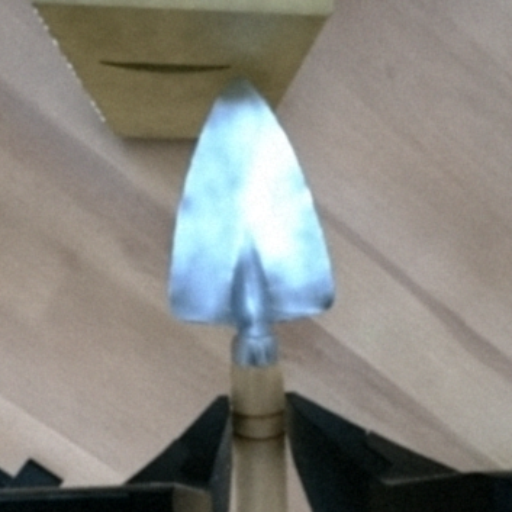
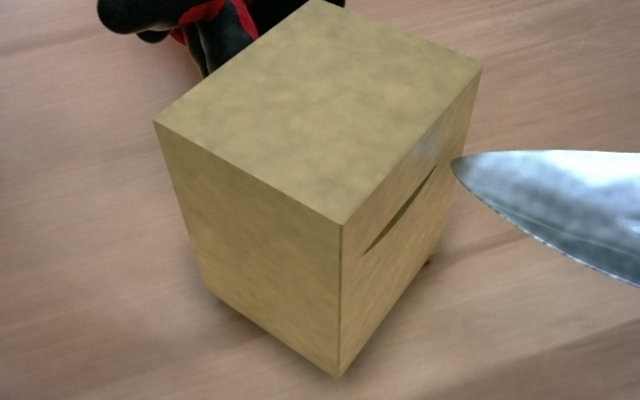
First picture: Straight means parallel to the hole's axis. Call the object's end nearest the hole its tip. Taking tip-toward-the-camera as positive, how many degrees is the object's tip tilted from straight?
-7 degrees
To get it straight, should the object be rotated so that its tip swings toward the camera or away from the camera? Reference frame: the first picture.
Toward the camera
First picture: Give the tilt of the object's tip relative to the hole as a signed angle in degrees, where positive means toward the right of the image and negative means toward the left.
-3°
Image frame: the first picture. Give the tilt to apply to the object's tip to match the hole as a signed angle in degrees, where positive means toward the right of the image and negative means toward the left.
+3°
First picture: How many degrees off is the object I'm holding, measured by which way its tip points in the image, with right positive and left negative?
-3°
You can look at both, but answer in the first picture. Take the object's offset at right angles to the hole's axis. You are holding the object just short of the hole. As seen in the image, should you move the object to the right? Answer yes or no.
No
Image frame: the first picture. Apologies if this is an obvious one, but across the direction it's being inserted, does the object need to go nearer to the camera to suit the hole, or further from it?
further
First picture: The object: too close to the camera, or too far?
Too close
